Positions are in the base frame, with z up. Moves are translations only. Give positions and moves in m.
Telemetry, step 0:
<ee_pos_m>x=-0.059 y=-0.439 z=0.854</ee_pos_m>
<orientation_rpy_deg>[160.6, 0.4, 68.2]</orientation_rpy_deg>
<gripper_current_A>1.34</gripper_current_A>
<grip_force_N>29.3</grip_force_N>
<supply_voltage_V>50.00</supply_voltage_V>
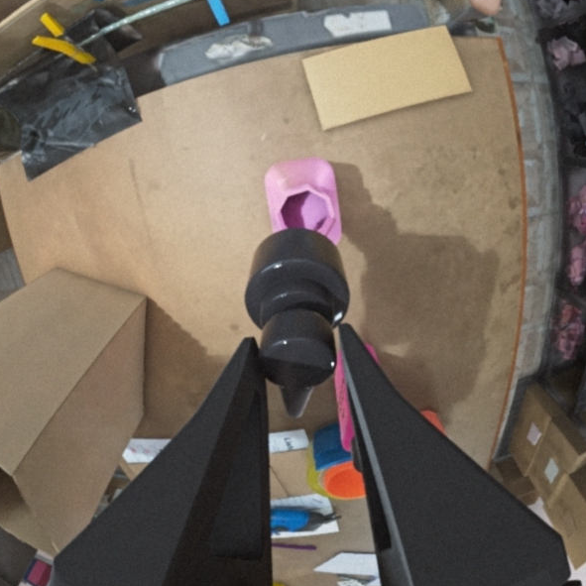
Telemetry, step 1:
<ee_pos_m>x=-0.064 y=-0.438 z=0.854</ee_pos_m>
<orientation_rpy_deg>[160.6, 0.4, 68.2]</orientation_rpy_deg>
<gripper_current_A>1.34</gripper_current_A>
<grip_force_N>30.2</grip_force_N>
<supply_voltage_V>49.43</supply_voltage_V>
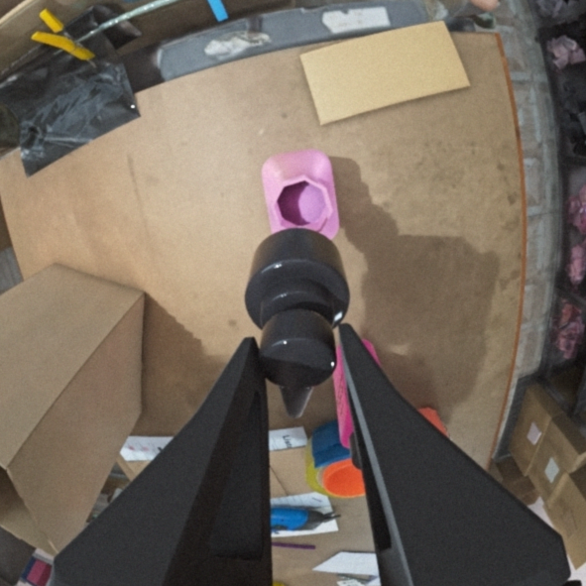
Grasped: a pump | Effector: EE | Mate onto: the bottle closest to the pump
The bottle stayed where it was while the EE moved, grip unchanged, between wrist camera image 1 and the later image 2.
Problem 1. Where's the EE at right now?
x=-0.064 y=-0.438 z=0.854
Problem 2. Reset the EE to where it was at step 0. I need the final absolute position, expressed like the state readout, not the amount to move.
x=-0.059 y=-0.439 z=0.854
